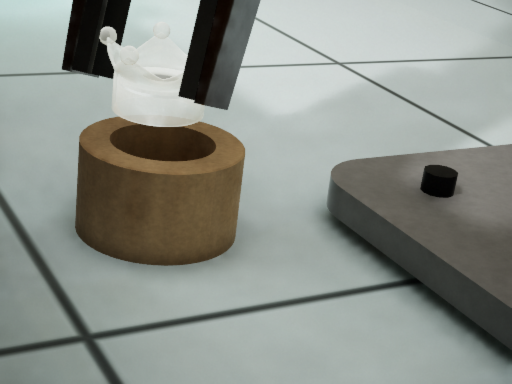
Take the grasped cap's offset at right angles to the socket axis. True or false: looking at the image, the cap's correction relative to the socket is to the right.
True

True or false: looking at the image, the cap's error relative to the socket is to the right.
False
